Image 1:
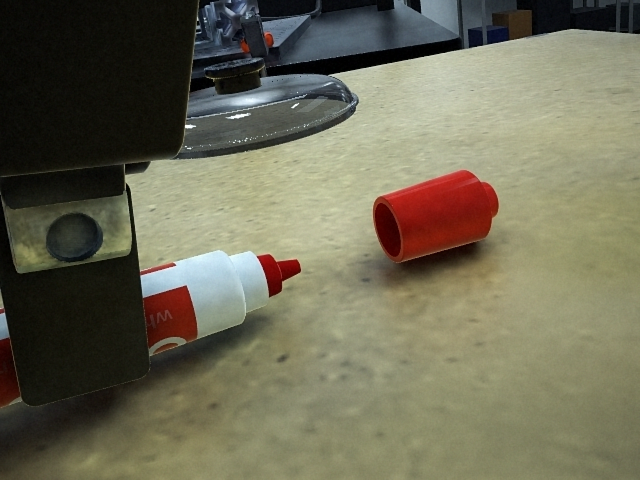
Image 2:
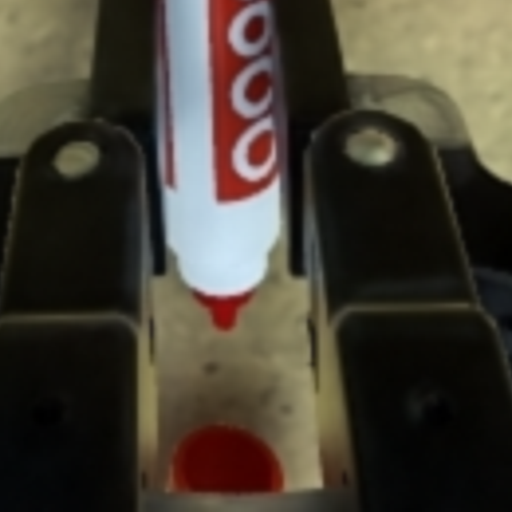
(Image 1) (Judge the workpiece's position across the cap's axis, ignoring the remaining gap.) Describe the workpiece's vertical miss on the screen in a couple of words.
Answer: Too far down
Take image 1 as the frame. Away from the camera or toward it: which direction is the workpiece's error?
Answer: Toward the camera.
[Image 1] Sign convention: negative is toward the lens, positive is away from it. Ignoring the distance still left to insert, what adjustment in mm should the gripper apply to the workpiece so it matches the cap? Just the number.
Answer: 2.5
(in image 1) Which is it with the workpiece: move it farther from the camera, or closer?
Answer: Move it farther from the camera, 2.5 mm.
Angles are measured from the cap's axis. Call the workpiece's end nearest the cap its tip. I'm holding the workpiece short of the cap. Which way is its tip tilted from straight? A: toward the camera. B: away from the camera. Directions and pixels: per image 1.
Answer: B
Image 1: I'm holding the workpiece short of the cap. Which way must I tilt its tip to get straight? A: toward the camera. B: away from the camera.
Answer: A
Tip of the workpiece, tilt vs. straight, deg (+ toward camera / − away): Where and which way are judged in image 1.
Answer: -9°
